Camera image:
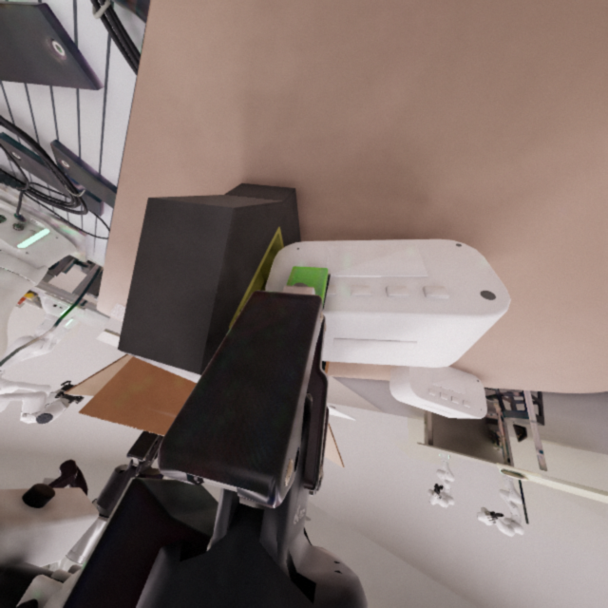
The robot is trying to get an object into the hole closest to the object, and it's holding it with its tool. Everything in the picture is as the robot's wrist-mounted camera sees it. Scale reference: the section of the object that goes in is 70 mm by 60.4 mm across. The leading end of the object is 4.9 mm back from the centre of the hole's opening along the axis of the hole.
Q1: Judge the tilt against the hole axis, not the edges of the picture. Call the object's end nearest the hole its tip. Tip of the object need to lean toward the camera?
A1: No
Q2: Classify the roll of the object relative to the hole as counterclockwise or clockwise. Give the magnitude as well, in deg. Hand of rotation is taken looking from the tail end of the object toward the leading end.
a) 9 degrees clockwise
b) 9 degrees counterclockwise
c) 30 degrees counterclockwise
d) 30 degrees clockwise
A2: a
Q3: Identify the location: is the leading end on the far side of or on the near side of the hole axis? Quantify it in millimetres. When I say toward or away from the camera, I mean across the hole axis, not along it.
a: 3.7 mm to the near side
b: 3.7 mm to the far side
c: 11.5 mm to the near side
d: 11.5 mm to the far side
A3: b
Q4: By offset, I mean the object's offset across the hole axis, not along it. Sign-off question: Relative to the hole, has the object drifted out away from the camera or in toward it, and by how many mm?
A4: Out away from the camera, 3.7 mm
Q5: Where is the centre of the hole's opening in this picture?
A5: [269, 299]
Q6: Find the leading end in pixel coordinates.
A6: [277, 300]
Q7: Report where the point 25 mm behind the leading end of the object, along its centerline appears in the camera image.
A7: [309, 300]
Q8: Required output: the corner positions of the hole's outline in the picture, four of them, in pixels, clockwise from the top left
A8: [278, 231], [290, 286], [261, 360], [233, 324]
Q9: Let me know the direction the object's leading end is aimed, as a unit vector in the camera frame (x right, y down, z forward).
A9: [-0.99, -0.02, 0.13]
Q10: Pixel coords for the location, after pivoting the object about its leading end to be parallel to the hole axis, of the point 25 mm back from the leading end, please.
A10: [308, 306]
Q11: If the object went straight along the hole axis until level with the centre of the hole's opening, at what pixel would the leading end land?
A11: [271, 298]
